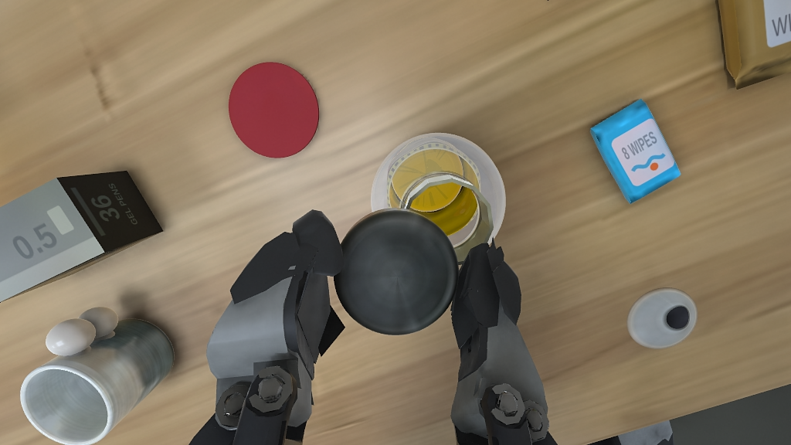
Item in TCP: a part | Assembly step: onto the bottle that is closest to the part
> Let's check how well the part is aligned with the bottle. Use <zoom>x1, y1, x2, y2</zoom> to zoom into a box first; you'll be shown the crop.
<zoom>270, 90, 600, 420</zoom>
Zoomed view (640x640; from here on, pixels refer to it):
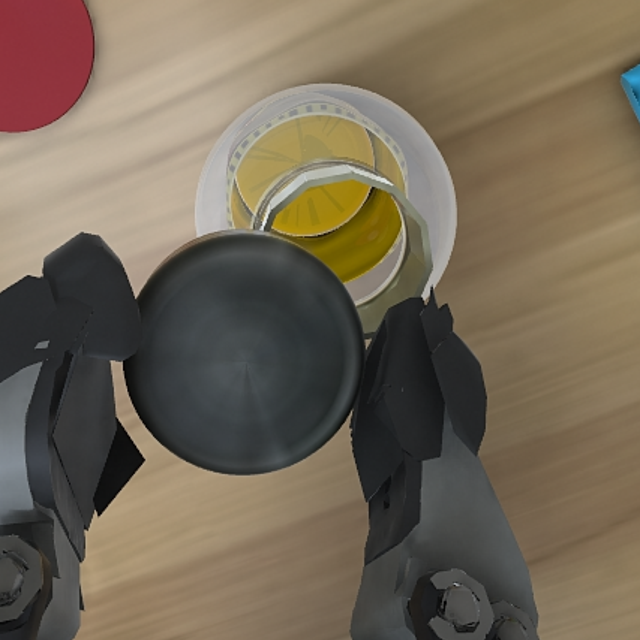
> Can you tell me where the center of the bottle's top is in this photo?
(343, 260)
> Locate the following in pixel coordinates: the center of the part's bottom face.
(240, 336)
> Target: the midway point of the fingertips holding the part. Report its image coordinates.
(249, 297)
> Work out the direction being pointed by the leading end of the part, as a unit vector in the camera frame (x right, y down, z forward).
[-0.05, -0.09, 1.00]
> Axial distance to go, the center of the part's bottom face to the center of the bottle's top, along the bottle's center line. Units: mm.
Hard to tell when looking along the axis: roughly 7 to 21 mm. A side view would help.
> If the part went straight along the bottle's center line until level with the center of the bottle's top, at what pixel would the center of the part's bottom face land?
(243, 319)
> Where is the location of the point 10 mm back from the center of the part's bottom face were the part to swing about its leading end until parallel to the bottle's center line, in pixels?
(237, 356)
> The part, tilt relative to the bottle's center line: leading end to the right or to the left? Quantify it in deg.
6° left
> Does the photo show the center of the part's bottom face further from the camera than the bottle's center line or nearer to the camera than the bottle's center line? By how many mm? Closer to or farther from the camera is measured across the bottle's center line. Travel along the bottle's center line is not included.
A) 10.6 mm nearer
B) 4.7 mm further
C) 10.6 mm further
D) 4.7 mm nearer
C
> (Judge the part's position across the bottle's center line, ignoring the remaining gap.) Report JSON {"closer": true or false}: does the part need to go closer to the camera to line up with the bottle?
{"closer": true}
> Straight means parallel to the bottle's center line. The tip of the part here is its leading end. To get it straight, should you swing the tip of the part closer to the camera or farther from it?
closer
